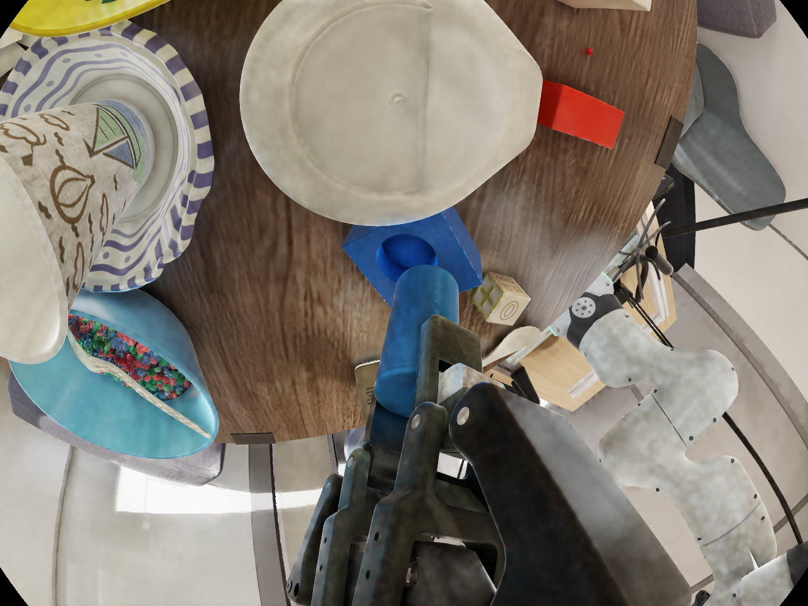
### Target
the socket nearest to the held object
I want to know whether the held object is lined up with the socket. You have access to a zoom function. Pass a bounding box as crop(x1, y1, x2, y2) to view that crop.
crop(330, 170, 530, 370)
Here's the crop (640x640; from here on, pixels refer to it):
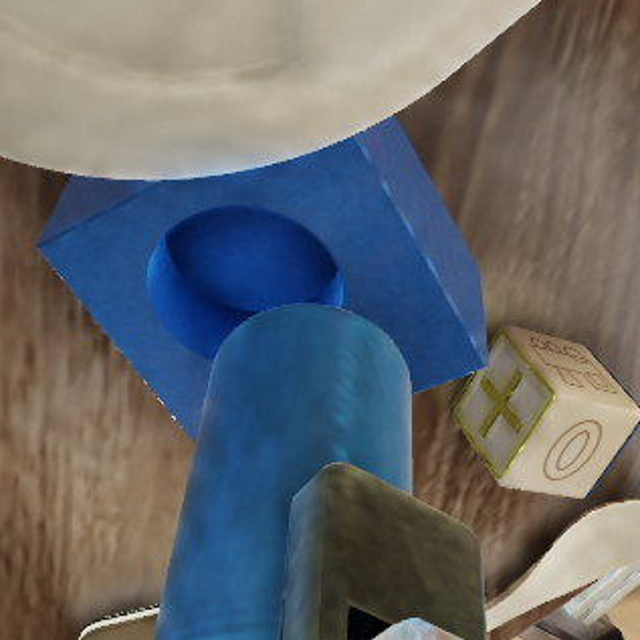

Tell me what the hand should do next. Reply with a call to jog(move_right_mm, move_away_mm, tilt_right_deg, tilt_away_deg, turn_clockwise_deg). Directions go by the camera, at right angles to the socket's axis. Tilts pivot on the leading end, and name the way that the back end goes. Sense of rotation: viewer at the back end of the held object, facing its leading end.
jog(-12.5, 1.6, 0, 2, 0)
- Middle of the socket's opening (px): (243, 291)
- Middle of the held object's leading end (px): (310, 384)
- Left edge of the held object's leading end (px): (211, 369)
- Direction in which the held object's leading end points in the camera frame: [0.12, -0.64, 0.76]
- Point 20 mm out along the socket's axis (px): (228, 366)
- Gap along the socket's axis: 23 mm
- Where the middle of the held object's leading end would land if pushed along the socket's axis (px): (320, 294)
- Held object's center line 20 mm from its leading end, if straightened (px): (300, 480)
